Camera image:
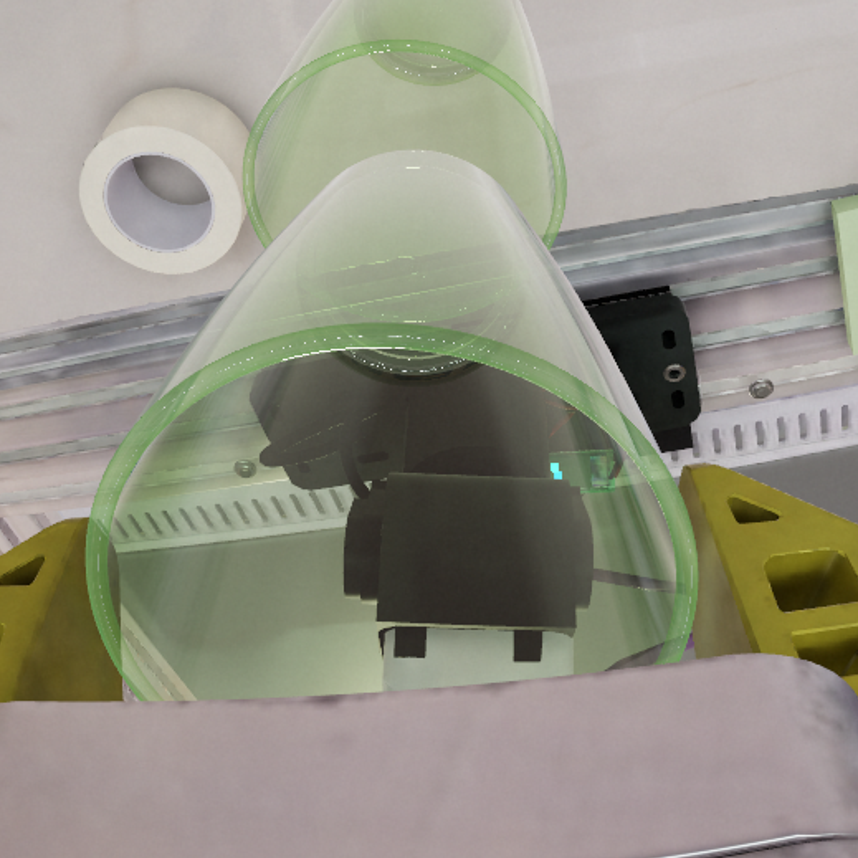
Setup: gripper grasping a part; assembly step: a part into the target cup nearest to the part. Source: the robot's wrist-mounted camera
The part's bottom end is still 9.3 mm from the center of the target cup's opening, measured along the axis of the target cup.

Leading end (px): (414, 264)
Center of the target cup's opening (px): (402, 194)
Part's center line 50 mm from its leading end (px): (408, 344)
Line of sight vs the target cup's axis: 31 degrees
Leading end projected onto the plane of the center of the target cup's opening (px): (416, 243)
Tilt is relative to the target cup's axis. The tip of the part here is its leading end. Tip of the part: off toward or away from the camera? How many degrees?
Away, 15°
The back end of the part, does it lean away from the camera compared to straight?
No
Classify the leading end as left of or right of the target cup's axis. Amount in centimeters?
Right, 0.5 cm
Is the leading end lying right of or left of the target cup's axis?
Right
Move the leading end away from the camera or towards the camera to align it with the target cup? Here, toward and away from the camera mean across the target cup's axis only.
Towards
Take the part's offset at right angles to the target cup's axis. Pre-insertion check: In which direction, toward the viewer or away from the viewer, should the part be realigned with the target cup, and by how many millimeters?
Toward the viewer, 14 mm
